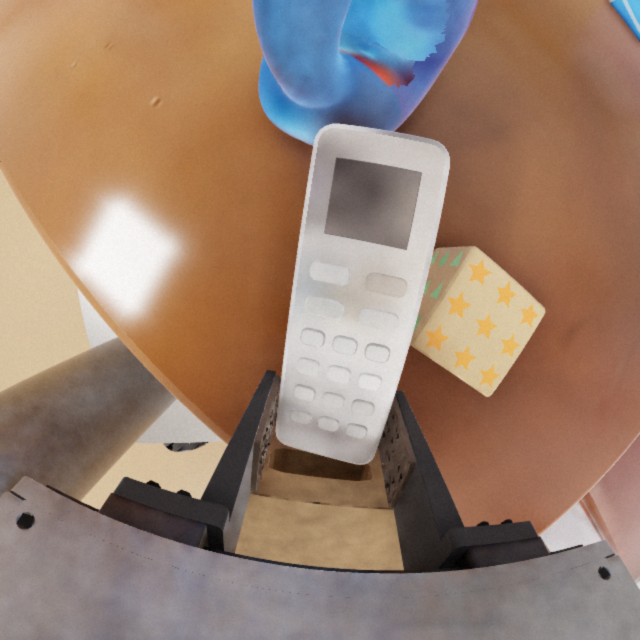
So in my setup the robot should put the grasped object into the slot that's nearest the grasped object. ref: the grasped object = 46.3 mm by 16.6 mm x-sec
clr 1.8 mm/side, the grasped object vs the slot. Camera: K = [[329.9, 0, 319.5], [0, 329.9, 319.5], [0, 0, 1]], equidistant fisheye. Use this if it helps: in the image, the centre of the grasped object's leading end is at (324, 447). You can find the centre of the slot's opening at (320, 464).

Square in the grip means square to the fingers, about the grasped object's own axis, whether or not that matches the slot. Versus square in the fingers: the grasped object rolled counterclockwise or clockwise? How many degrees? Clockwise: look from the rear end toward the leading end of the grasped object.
11 degrees clockwise

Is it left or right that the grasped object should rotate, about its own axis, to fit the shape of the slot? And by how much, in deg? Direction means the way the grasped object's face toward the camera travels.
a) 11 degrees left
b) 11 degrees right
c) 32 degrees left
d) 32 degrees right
b

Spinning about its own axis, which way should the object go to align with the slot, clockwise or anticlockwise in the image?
It should go anticlockwise.

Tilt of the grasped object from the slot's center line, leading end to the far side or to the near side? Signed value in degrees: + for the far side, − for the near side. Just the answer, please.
12

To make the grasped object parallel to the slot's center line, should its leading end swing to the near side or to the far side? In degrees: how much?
12 degrees to the near side

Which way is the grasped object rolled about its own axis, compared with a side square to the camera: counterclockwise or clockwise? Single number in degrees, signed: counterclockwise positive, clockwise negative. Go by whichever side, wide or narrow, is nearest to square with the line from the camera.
-4

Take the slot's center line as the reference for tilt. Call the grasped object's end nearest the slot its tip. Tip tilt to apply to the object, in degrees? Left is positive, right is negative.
-2°

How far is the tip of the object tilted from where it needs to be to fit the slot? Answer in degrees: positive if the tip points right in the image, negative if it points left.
-2°
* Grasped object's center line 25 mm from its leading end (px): (333, 407)
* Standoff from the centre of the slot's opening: 10 mm
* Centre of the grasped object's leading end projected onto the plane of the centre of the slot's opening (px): (321, 464)
